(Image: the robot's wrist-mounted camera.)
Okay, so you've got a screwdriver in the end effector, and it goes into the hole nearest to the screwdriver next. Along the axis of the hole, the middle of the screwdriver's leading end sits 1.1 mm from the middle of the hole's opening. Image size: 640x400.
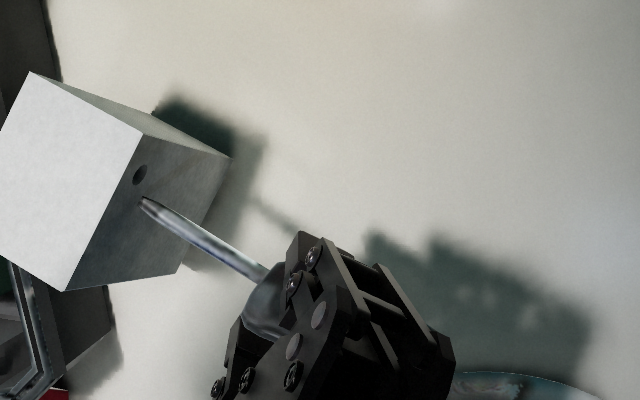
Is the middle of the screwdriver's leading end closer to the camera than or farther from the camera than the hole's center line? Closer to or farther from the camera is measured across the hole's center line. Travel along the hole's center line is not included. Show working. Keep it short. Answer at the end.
Leading end at (139, 200), hole at (139, 175)
Gap along the axis ≈ 1.1 mm
Pushed straight in, it lands at (136, 198)
Its miss has a component of 9.5 px farther from the camera
Scale that way ≈ 1.53 px/mm
Offset = 9.5 / 1.53 = 6.2 mm
So: Farther

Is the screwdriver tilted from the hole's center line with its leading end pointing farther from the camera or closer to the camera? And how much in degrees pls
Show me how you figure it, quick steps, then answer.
If it were straight, the screwdriver would be seen about 67° from end-on
It's seen about 81° from end-on
Its back end leans 81 - 67 = 14° farther from the camera, so its leading end points closer to the camera
So: 14° closer

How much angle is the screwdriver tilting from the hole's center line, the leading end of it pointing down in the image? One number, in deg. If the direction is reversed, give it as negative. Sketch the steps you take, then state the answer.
Leading end at (139, 200)
30 mm back along its center line: (231, 260)
If it were straight, that would be at (231, 252)
The difference has a component of 7.8 px down in the image
At about 3.71 px/mm, that's 7.8 / 3.71 = 2.1 mm
Its back end leans asin(2.1 / 30) = 4° that way, so its leading end points up in the image
So: -4

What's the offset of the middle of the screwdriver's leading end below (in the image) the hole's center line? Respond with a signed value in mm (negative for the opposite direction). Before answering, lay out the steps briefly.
Leading end at (139, 200), hole at (139, 175)
Gap along the axis ≈ 1.1 mm
Pushed straight in, it lands at (136, 198)
Its miss has a component of 22.1 px down in the image
Scale that way ≈ 3.71 px/mm
Offset = 22.1 / 3.71 = 6.0 mm
So: 6.0
